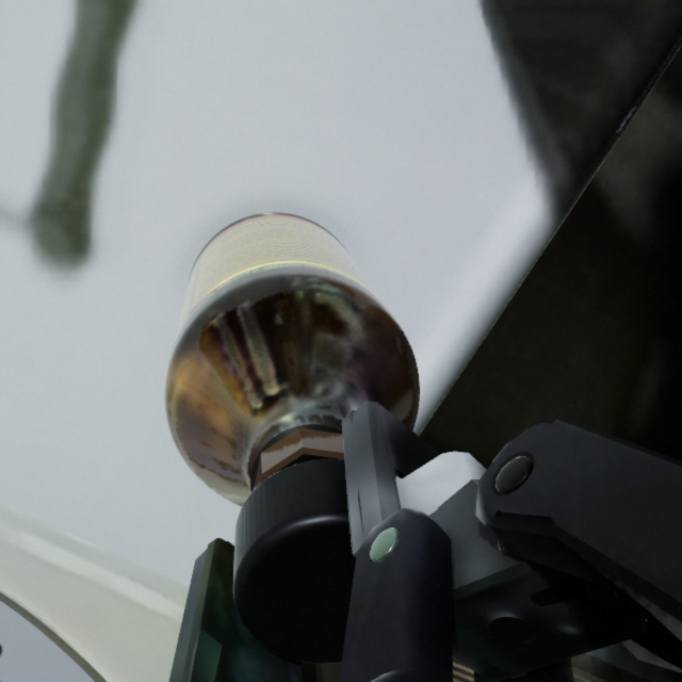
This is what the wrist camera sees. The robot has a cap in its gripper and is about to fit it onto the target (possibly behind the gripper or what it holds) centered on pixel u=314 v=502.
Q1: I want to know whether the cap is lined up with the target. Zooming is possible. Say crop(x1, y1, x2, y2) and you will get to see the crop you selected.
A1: crop(220, 300, 560, 640)
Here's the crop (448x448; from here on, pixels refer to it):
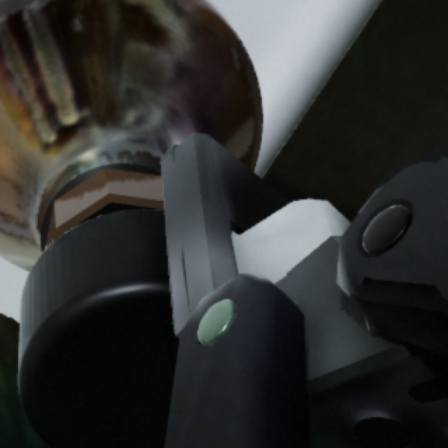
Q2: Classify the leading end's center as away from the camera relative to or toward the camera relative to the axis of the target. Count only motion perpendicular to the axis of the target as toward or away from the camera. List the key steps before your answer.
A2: Leading end at (138, 307), target at (125, 266)
Gap along the axis ≈ 25.1 mm
Pushed straight on, it lands at (121, 222)
Its miss has a component of 44.1 px toward the camera
Scale that way ≈ 5.79 px/mm
Offset = 44.1 / 5.79 = 7.6 mm
Final answer: toward
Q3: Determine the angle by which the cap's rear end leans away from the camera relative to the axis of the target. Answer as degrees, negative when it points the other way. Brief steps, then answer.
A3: If it were straight, the cap would be seen about 31° from end-on
It's seen about 39° from end-on
Its rear end leans 39 - 31 = 8° away from the camera, so its leading end points toward the camera
Final answer: +8
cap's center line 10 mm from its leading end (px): (143, 359)
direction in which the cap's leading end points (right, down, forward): [-0.07, -0.42, 0.90]
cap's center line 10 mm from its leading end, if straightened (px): (147, 349)
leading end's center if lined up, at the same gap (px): (142, 357)
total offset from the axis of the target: 7.7 mm
